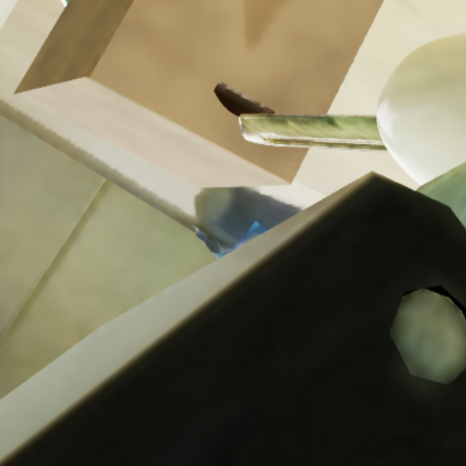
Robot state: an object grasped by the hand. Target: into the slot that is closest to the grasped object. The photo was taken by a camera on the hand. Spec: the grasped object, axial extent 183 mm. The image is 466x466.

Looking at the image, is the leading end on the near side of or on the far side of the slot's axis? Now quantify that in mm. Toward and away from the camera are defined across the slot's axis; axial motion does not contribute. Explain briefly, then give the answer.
Leading end at (248, 138), slot at (242, 106)
Gap along the axis ≈ 8.4 mm
Pushed straight in, it lands at (228, 140)
Its miss has a component of 18.2 px to the near side
Scale that way ≈ 5.99 px/mm
Offset = 18.2 / 5.99 = 3.0 mm
So: 3.0 mm to the near side
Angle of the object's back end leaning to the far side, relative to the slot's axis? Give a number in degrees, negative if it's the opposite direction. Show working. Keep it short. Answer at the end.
Leading end at (248, 138)
50 mm back along its center line: (388, 128)
If it were straight, that would be at (389, 124)
The difference has a component of 2.4 px to the near side
At about 6.89 px/mm, that's 2.4 / 6.89 = 0.3 mm
Its back end leans asin(0.3 / 50) = 0° that way
So: 0
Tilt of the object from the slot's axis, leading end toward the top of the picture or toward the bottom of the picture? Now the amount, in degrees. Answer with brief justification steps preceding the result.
Leading end at (248, 138)
50 mm back along its center line: (388, 128)
If it were straight, that would be at (389, 124)
The difference has a component of 4.6 px toward the bottom of the picture
At about 7.43 px/mm, that's 4.6 / 7.43 = 0.6 mm
Its back end leans asin(0.6 / 50) = 1° that way, so its leading end points toward the top of the picture
So: 1° up
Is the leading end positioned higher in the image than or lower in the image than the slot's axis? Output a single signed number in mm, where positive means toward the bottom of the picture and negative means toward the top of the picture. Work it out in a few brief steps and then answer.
Leading end at (248, 138), slot at (242, 106)
Gap along the axis ≈ 8.4 mm
Pushed straight in, it lands at (228, 140)
Its miss has a component of 32.1 px toward the bottom of the picture
Scale that way ≈ 6.01 px/mm
Offset = 32.1 / 6.01 = 5.3 mm
So: 5.3
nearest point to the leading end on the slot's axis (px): (262, 103)
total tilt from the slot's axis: 1°
